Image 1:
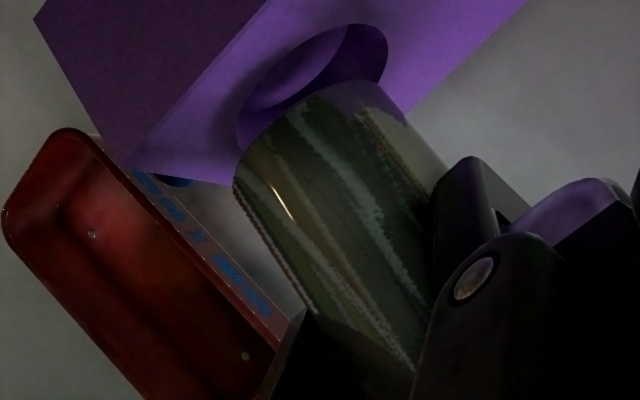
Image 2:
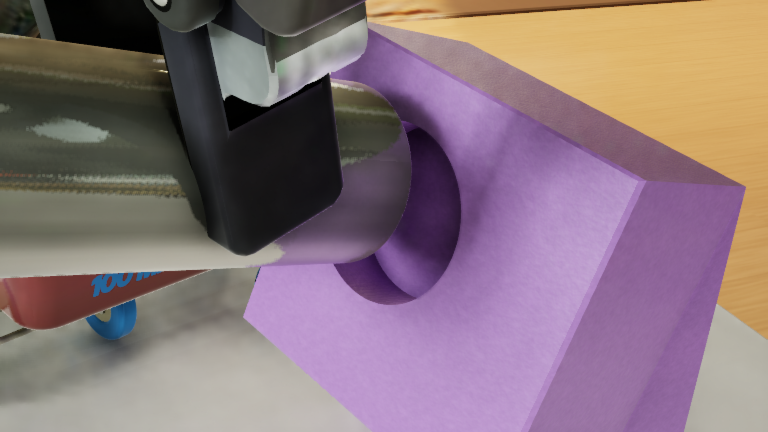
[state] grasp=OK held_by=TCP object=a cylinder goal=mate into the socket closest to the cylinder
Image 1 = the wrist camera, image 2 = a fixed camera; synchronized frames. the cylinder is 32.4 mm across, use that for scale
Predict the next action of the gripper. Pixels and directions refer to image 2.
Shift the cylinder 7.0 mm toward the bottom of the picture and 2.2 mm toward the viewer. Then guide it straight in.
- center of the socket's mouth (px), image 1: (314, 96)
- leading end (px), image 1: (309, 145)
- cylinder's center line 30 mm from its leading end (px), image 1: (410, 281)
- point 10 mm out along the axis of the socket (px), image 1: (344, 134)
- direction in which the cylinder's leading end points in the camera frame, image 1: [-0.55, -0.76, 0.35]
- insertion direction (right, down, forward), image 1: [-0.55, -0.76, 0.36]
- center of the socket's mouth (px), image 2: (387, 212)
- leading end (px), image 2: (344, 172)
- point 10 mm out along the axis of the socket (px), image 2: (350, 211)
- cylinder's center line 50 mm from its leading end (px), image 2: (103, 161)
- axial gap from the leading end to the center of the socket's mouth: 9.4 mm
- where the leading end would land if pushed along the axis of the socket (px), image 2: (379, 174)
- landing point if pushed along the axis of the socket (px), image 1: (282, 109)

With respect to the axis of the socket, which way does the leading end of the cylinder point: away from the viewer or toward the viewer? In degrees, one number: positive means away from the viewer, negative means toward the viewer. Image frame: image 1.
-0.4
